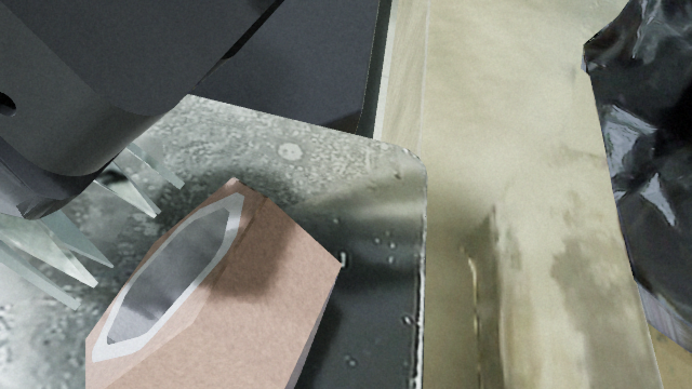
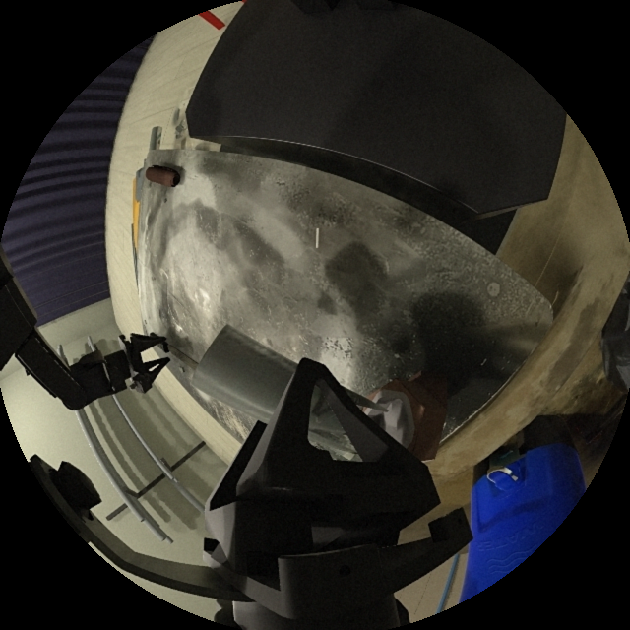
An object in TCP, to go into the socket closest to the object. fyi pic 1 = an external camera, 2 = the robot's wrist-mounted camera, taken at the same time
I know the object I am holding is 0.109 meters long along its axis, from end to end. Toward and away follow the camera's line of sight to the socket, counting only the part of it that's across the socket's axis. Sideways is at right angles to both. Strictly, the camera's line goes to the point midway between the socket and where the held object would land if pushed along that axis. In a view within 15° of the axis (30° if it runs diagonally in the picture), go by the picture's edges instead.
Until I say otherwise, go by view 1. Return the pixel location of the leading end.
[133, 247]
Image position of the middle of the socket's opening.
[168, 273]
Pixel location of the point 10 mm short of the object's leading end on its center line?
[97, 221]
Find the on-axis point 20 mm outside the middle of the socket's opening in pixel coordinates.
[103, 223]
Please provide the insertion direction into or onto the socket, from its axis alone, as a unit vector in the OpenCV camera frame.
[0.65, 0.64, 0.40]
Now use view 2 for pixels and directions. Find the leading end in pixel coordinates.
[370, 430]
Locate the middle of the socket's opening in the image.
[385, 425]
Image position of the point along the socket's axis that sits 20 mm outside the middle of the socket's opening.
[362, 423]
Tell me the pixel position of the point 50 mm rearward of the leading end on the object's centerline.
[304, 404]
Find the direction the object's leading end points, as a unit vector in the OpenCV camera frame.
[0.84, 0.50, 0.21]
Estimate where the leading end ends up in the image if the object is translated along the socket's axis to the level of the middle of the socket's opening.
[384, 431]
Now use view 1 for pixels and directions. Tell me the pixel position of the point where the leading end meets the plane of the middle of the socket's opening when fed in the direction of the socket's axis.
[172, 277]
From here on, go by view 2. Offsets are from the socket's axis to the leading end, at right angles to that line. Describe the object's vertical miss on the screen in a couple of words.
Too far down
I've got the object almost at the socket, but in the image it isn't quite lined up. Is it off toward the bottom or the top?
bottom
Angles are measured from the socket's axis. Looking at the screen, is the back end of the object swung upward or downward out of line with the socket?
upward
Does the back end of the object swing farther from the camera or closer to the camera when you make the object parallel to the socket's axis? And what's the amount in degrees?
closer, 1°
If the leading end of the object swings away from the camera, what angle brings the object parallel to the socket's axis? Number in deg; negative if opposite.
1
